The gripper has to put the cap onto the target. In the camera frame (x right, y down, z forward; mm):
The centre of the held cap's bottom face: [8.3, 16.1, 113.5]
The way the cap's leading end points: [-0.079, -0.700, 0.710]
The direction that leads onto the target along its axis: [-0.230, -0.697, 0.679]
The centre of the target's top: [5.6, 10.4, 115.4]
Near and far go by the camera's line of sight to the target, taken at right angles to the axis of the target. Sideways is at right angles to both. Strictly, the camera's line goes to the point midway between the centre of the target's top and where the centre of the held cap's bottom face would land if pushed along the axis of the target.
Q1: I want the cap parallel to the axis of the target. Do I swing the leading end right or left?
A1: Left

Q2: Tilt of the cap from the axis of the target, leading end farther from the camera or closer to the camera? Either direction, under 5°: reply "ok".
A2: ok

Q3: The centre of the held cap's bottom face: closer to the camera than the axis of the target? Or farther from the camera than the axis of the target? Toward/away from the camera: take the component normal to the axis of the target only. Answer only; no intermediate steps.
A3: Farther

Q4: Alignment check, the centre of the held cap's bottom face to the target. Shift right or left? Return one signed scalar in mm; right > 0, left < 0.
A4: -0.7
